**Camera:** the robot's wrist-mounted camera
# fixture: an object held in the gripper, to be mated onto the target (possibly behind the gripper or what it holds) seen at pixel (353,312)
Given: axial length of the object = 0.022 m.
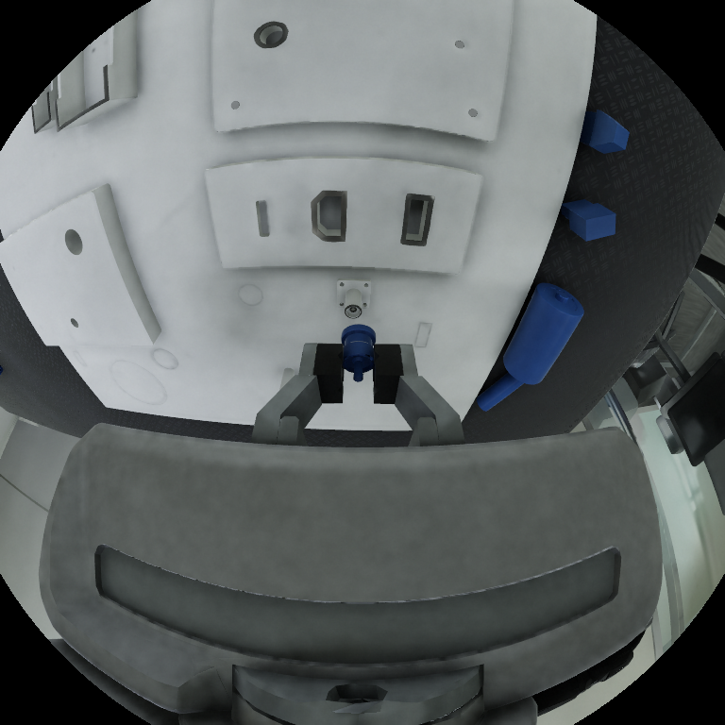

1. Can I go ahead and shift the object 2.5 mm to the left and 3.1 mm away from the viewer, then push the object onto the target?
Not yet. Tilt the object's tail end 7° toward the viewer, pivoting on its leading end. Then make that move, and guide it straight on.
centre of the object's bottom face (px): (358, 335)
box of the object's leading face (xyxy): [341, 323, 375, 346]
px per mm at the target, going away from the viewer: 1.7
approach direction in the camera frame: [-0.01, -0.73, 0.69]
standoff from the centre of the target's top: 20.2 mm
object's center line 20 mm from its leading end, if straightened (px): (358, 370)
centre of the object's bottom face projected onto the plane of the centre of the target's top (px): (358, 307)
